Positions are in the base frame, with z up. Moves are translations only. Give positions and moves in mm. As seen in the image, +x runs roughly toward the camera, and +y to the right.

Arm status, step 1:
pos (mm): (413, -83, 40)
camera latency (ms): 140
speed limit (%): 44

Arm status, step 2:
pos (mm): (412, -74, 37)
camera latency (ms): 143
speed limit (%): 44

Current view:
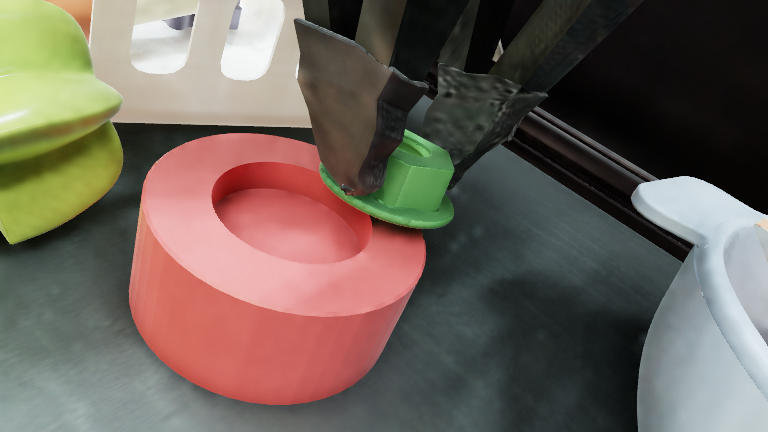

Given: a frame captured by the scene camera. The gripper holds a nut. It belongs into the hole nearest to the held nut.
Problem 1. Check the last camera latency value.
143 ms
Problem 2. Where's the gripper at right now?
(412, -74, 37)
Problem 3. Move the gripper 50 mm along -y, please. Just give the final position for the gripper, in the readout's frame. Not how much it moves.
(412, -124, 37)
